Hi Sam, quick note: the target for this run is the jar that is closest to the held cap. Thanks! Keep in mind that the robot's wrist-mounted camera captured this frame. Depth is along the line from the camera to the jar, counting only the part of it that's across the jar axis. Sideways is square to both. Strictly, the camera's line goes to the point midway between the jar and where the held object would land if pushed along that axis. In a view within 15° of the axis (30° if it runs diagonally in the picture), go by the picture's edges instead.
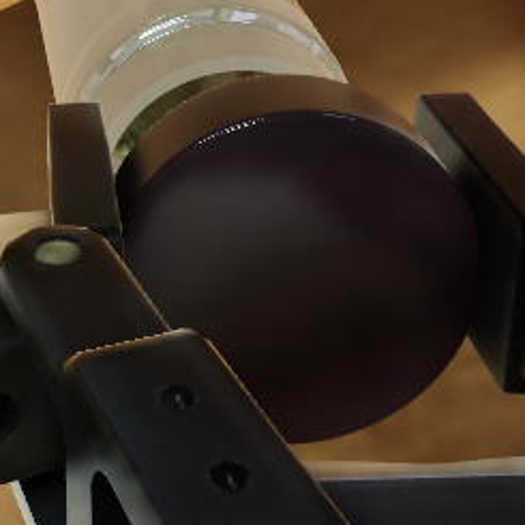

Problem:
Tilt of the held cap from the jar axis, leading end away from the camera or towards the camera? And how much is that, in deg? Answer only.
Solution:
Away, 6°
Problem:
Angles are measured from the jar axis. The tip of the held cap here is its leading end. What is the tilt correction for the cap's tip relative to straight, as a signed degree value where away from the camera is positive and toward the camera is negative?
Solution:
-6°
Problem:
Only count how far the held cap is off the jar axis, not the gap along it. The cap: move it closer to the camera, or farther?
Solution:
Closer
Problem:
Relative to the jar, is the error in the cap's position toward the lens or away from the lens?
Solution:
Away from the lens
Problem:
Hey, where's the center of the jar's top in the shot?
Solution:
[230, 186]
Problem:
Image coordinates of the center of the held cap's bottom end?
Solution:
[274, 236]
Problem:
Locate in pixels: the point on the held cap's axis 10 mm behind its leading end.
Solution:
[291, 278]
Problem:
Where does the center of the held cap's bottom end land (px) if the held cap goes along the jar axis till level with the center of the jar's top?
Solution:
[254, 190]
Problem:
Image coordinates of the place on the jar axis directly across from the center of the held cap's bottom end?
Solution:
[249, 231]
